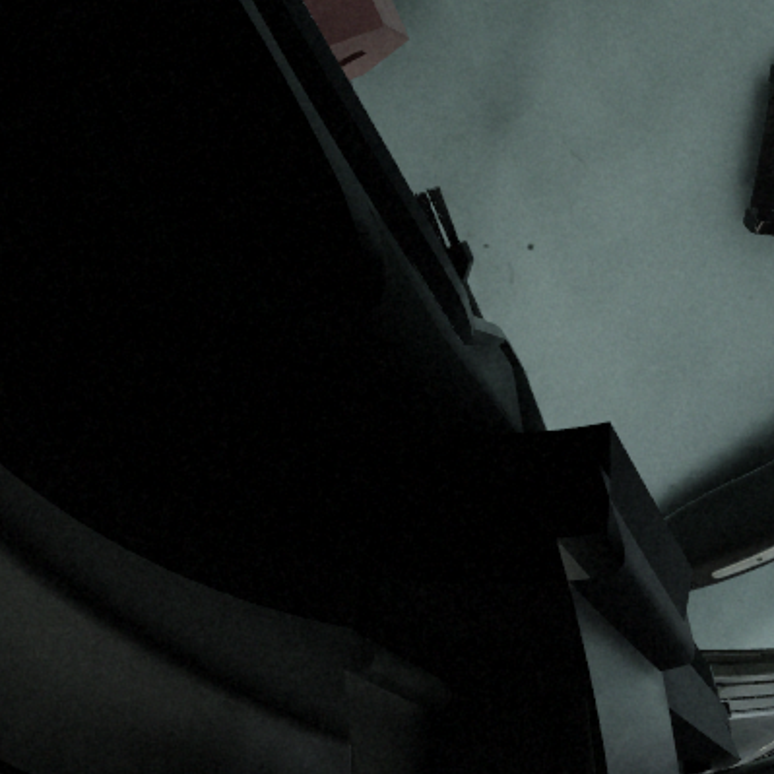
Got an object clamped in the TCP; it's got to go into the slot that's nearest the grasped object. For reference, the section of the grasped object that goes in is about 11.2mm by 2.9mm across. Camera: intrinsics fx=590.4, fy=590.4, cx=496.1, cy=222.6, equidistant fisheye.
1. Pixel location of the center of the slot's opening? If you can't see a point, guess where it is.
(335, 67)
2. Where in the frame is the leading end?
(413, 194)
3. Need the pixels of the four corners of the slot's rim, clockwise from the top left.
(303, 81), (359, 50), (367, 53), (313, 83)
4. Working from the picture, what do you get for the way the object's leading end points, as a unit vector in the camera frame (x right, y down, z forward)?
[-0.39, -0.92, 0.01]
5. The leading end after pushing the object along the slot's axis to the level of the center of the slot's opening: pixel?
(358, 69)
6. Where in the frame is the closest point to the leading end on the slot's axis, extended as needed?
(394, 201)
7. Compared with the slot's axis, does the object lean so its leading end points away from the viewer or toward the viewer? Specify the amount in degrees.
Away, 5 degrees
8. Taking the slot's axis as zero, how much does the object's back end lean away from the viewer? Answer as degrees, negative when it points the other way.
-5
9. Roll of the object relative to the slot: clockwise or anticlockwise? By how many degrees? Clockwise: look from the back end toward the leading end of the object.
Anticlockwise, 8 degrees
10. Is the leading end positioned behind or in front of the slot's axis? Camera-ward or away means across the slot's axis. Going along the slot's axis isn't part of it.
Behind
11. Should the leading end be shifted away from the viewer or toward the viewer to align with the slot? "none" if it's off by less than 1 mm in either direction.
Toward
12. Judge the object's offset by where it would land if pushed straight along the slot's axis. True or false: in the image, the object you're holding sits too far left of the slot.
False
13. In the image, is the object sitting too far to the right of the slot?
Yes
